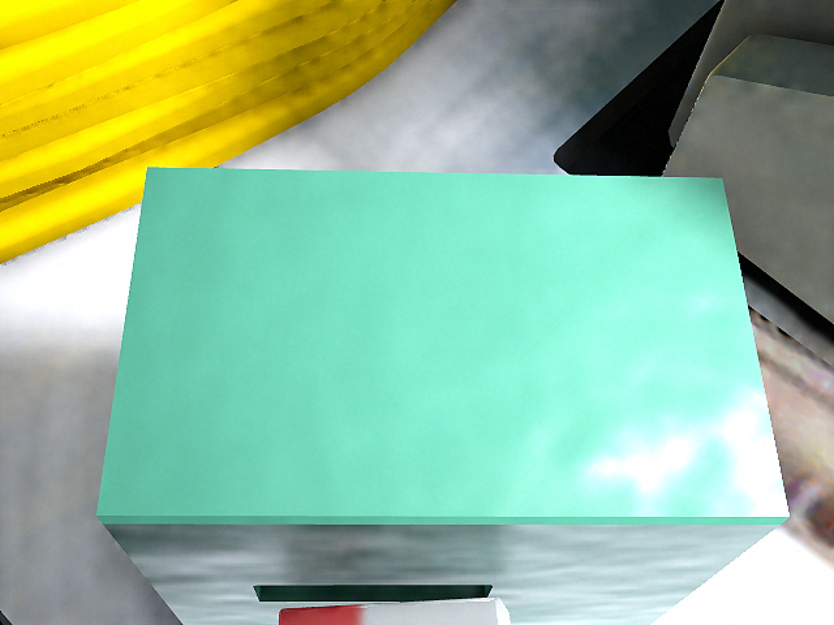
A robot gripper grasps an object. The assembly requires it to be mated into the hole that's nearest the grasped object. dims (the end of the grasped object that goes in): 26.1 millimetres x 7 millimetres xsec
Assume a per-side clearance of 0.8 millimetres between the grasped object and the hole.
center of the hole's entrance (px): (373, 593)
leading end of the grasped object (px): (394, 608)
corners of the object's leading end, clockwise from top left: (277, 607), (500, 595), (509, 610), (297, 620)
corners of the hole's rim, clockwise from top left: (252, 585), (493, 584), (485, 601), (259, 601)
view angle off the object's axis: 77.2°
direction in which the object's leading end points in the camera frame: [0.00, -0.87, 0.49]
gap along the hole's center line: 2.8 mm
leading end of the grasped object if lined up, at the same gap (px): (373, 617)
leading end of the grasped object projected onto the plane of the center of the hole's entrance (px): (394, 583)
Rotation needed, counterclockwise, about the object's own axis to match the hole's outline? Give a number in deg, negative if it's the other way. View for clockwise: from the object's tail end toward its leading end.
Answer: -15.5
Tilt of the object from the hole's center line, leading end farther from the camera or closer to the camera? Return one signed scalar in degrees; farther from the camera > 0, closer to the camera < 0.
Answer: 1.0
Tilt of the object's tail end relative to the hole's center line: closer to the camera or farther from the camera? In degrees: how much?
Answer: closer, 1.0°
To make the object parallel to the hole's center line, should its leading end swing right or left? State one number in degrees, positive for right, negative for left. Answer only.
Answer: -0.8
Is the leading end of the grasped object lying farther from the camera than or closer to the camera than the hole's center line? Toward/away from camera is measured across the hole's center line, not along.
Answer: closer
